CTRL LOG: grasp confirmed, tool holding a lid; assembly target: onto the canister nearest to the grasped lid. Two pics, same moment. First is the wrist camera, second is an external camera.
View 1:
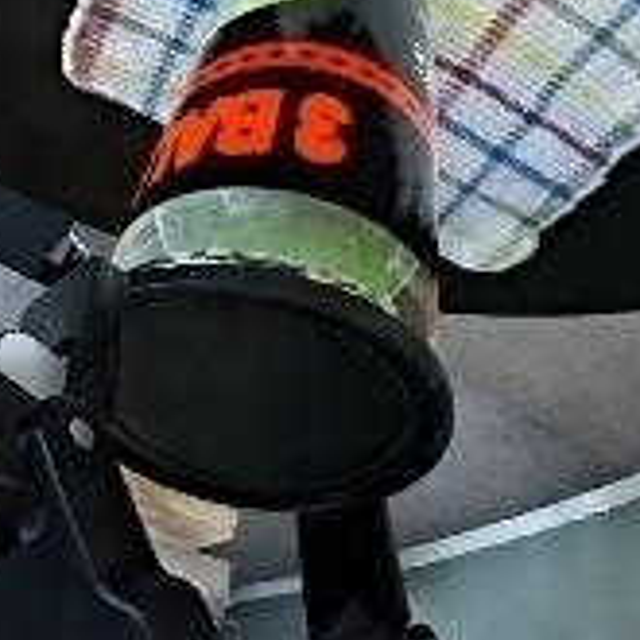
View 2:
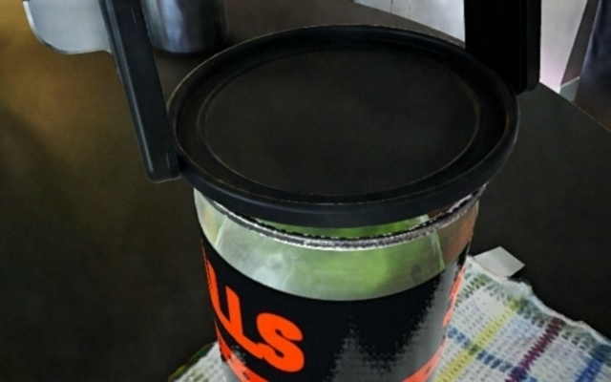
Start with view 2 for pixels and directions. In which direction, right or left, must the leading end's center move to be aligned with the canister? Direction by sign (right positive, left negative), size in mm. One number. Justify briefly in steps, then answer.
Leading end at x=338, y=115, canister at x=338, y=131
Gap along the axis ≈ 4.8 mm
Pushed straight on, it lands at x=337, y=132
Its miss has a component of 0.8 px left
Scale that way ≈ 4.09 px/mm
Offset = 0.8 / 4.09 = 0.2 mm
Answer: 0.2

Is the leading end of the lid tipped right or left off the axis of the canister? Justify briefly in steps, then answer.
Leading end at x=338, y=115
10 mm back along its center line: x=337, y=78
If it were straight, that would be at x=339, y=78
The difference has a component of 2.6 px left
At about 4.38 px/mm, that's 2.6 / 4.38 = 0.6 mm
Its back end leans asin(0.6 / 10) = 3° that way, so its leading end points right
Answer: right

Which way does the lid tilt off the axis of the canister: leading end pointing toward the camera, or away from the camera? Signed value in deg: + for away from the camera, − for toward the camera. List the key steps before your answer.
Leading end at x=338, y=115
10 mm back along its center line: x=337, y=78
If it were straight, that would be at x=339, y=78
The difference has a component of 0.7 px away from the camera
At about 2.25 px/mm, that's 0.7 / 2.25 = 0.3 mm
Its back end leans asin(0.3 / 10) = 2° that way, so its leading end points toward the camera
Answer: -2

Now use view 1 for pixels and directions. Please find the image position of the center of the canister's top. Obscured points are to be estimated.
x=255, y=383

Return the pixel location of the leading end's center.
x=249, y=402

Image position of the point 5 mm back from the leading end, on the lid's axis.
x=245, y=423

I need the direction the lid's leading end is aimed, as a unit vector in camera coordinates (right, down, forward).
[0.20, -0.66, 0.72]

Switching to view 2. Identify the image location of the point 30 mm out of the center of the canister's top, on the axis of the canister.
x=343, y=15

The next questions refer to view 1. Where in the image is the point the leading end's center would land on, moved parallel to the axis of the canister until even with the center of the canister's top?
x=254, y=382
